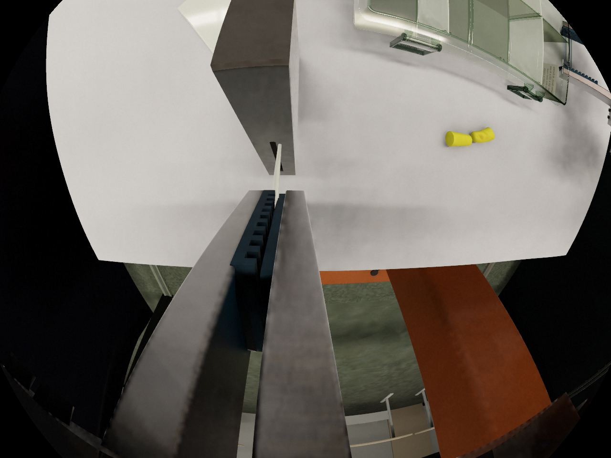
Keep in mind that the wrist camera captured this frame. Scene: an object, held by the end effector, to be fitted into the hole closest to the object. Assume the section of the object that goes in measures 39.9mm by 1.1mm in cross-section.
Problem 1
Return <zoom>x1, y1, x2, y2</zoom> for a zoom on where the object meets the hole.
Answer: <zoom>210, 110, 320, 220</zoom>
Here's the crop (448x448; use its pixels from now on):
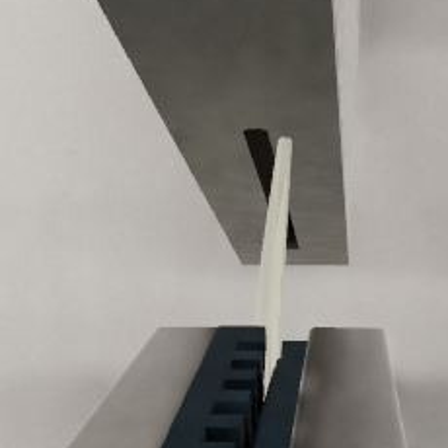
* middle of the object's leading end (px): (269, 237)
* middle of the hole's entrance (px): (276, 201)
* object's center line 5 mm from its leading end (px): (266, 285)
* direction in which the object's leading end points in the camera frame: [0.01, -0.99, 0.15]
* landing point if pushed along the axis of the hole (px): (271, 187)

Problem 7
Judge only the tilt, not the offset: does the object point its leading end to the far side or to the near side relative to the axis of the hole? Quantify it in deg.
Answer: far side, 8.7°

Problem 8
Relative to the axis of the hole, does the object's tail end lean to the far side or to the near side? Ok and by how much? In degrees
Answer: near side, 8.7°

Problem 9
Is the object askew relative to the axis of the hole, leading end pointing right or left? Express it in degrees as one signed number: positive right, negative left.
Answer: 1.1

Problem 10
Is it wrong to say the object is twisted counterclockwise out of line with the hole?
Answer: Yes

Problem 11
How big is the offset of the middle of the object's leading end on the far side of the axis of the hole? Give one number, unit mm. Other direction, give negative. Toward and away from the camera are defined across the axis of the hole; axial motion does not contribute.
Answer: -4.4

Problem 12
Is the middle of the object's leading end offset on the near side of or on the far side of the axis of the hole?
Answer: near side
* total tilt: 8.8°
